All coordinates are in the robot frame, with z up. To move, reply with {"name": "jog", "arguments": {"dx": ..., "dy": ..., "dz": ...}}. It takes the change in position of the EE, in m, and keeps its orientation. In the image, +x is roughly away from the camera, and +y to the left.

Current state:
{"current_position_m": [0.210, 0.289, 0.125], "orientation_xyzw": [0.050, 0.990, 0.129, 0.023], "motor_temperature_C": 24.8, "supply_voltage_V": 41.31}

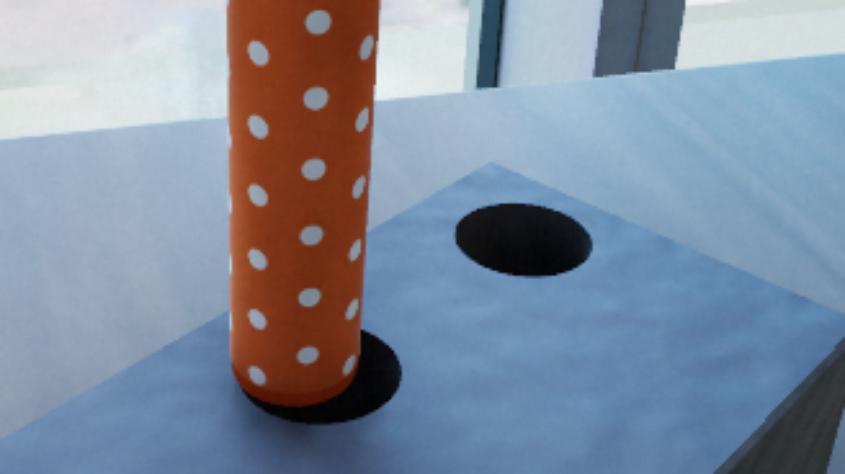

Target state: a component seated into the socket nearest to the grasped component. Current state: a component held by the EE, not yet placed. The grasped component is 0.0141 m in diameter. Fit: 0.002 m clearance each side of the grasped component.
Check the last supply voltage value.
41.31 V

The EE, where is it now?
[0.210, 0.289, 0.125]
